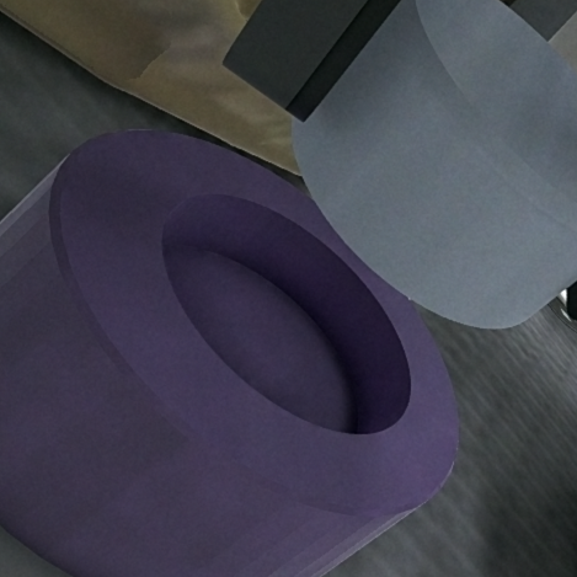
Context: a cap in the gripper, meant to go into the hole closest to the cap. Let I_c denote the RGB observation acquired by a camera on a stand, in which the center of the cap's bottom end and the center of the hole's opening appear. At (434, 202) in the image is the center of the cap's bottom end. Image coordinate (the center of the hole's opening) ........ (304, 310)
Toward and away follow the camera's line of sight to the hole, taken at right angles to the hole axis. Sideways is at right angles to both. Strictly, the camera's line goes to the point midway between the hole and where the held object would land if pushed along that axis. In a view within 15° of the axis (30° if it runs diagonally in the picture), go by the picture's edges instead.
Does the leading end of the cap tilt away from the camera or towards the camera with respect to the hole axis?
away
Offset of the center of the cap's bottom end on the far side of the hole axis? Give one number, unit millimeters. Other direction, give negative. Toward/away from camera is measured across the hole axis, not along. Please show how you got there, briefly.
Leading end at (434, 202), hole at (304, 310)
Gap along the axis ≈ 23.2 mm
Pushed straight in, it lands at (280, 329)
Its miss has a component of 30.5 px towards the camera
Scale that way ≈ 4.64 px/mm
Offset = 30.5 / 4.64 = 6.6 mm
=> -6.6
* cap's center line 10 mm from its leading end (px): (496, 141)
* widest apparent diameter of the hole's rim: 308 px
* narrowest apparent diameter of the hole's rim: 155 px
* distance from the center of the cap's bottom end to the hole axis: 6.6 mm
